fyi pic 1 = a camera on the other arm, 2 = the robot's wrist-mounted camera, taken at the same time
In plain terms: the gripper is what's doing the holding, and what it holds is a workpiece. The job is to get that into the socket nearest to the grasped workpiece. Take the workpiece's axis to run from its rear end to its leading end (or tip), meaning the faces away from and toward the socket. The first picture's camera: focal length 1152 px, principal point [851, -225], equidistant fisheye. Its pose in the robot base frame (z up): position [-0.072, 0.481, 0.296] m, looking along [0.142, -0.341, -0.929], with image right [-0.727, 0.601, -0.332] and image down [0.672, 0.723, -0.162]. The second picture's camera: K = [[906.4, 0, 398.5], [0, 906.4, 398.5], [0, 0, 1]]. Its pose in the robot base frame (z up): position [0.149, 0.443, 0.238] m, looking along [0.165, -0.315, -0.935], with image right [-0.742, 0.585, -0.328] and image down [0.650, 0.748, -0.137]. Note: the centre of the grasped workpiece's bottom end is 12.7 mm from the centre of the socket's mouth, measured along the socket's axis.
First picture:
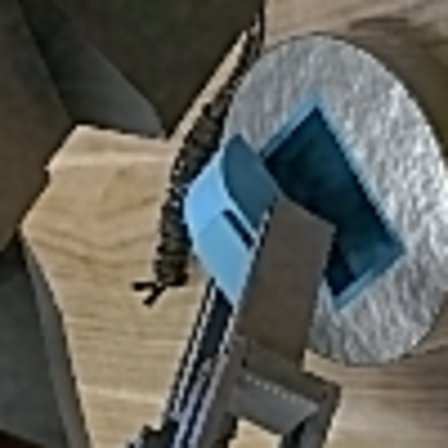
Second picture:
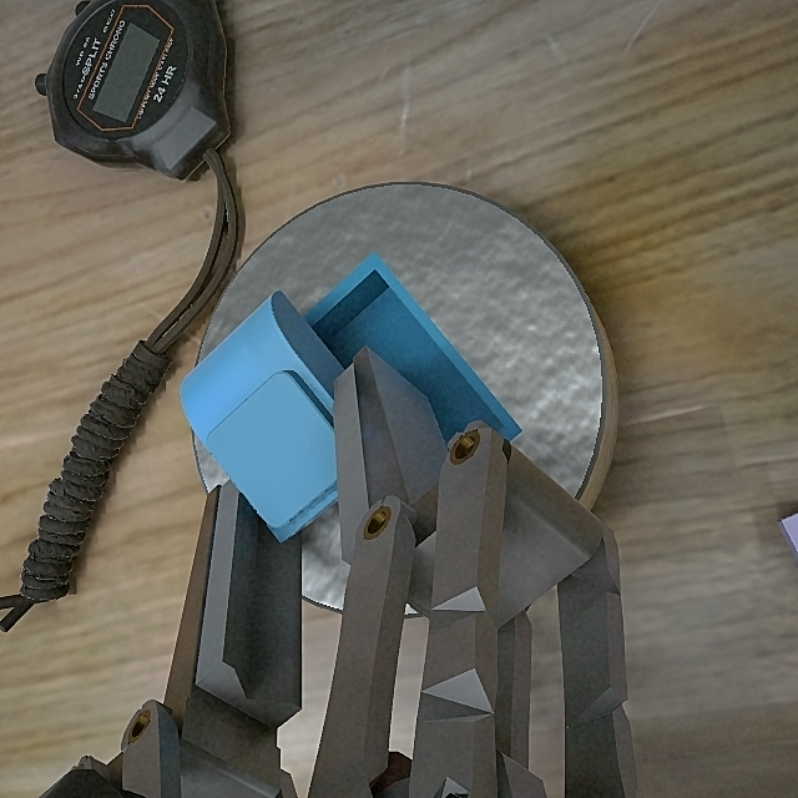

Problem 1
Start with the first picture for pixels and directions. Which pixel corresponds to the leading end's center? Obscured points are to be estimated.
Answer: [263, 213]
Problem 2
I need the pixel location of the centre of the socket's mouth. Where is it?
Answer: [325, 203]
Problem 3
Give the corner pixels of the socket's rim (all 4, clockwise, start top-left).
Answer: [317, 103], [397, 245], [335, 299], [261, 163]
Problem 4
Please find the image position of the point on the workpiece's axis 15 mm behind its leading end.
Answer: [232, 231]
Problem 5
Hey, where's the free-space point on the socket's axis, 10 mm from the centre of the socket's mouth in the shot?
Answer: [303, 206]
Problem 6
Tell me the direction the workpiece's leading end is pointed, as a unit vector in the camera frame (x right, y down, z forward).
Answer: [0.28, -0.10, 0.96]
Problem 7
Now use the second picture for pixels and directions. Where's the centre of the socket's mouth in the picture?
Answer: [381, 393]
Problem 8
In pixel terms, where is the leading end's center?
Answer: [296, 407]
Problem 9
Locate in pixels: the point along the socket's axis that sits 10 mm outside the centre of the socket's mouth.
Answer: [367, 387]
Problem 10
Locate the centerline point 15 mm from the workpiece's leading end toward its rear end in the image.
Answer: [271, 416]
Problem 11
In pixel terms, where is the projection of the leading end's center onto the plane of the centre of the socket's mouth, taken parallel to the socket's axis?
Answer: [318, 413]
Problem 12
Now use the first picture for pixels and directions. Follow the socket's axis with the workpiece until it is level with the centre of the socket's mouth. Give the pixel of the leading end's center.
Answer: [290, 208]
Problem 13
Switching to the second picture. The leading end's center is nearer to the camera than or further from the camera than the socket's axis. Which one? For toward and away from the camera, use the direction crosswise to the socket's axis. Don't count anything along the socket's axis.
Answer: Further
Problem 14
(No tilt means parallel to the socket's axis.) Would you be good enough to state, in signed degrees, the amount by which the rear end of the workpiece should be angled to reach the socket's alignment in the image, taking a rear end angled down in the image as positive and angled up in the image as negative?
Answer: -14°
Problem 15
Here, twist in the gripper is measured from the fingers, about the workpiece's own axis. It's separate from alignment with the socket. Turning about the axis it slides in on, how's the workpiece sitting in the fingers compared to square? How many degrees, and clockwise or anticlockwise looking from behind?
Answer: 2 degrees clockwise
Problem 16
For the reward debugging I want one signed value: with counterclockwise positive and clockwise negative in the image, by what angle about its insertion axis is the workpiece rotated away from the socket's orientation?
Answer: -2°
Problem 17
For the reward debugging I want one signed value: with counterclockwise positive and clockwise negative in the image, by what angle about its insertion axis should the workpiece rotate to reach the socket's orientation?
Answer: 2°
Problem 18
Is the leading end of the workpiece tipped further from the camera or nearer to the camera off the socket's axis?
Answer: Further
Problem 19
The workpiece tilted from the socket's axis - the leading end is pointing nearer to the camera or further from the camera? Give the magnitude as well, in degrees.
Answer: 8° further
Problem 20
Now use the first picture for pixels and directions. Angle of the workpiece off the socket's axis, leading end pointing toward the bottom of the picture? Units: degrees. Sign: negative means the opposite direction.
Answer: -16
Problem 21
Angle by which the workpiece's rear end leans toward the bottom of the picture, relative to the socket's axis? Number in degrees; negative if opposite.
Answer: 16
